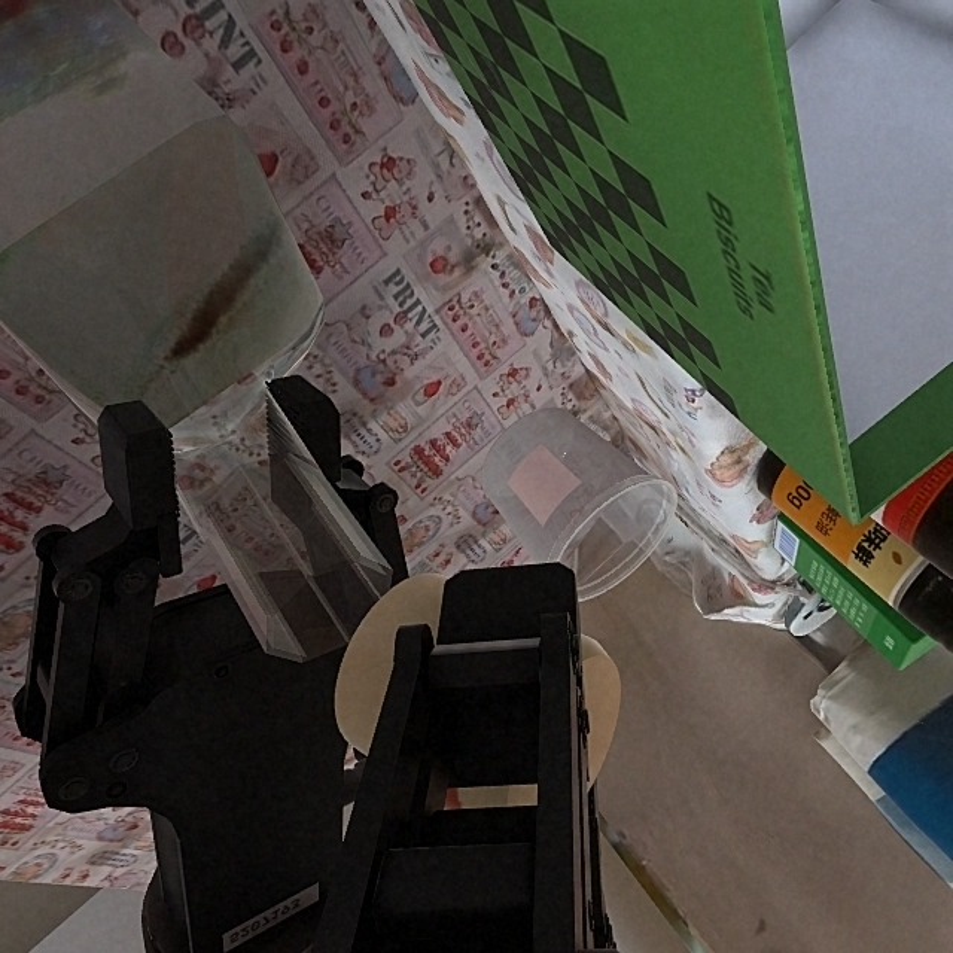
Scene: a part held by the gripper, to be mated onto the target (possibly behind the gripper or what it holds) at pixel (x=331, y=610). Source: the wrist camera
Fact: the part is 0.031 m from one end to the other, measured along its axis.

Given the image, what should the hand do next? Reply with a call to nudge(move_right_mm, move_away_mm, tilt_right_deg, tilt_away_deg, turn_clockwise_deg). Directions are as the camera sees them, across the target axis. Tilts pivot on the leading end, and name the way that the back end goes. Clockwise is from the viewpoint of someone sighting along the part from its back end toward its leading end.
nudge(-5.4, -1.2, -21, 10, 0)
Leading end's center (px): (405,662)
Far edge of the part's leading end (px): (438,703)
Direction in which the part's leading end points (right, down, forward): [-0.77, -0.27, 0.58]
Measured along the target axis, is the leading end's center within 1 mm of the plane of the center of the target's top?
No
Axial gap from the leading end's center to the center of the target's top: 15 mm
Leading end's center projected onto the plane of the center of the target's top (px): (360,596)
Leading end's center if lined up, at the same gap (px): (374,678)
